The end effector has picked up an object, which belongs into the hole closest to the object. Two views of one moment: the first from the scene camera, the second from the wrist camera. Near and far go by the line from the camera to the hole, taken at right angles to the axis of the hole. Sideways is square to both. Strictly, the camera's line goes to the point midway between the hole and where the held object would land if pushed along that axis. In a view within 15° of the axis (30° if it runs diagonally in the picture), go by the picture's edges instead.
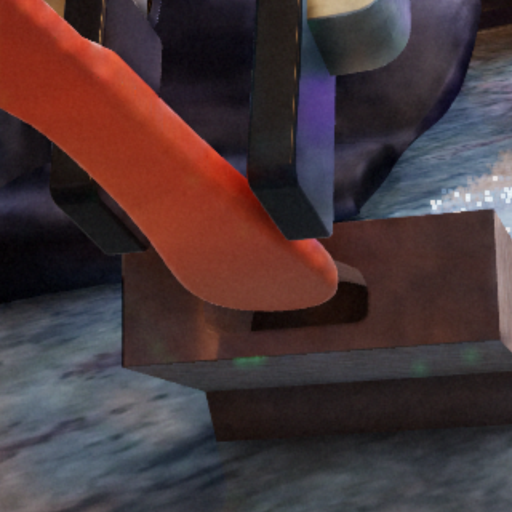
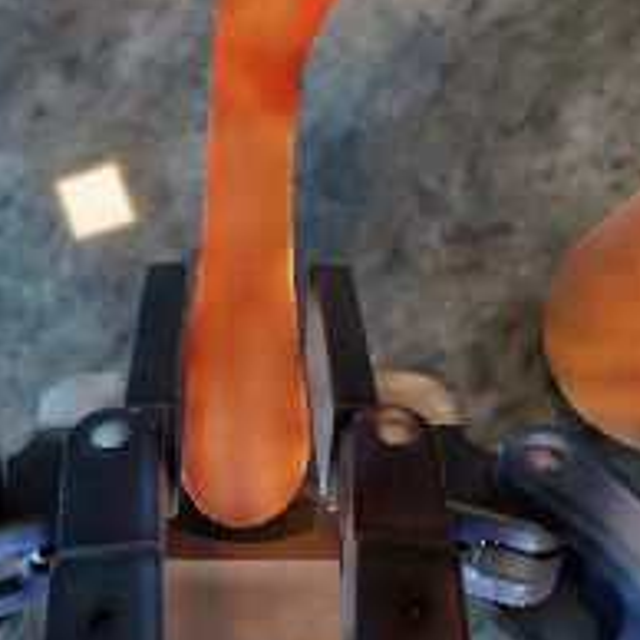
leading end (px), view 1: (287, 289)
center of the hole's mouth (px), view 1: (284, 290)
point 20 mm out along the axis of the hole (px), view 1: (246, 267)
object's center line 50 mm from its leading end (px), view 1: (180, 192)
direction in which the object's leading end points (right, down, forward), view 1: [0.18, 0.24, 0.95]
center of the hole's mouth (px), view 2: (243, 519)
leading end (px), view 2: (240, 515)
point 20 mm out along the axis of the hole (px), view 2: (250, 432)
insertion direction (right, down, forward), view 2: [-0.10, 0.92, 0.39]
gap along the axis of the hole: 1.0 mm
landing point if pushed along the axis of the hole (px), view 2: (239, 519)
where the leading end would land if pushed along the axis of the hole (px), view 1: (289, 290)

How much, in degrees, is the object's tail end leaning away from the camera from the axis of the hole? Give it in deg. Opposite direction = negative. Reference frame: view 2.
-5

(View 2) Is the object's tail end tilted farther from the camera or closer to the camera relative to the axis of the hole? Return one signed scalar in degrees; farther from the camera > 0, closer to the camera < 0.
-5

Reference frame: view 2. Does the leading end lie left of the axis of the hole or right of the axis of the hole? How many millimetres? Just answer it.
left, 0.8 mm

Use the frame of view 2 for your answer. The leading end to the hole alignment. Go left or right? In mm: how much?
right, 0.8 mm

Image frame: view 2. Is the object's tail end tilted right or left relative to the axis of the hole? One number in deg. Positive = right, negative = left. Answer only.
-1

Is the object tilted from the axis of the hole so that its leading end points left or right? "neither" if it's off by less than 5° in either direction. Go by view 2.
neither
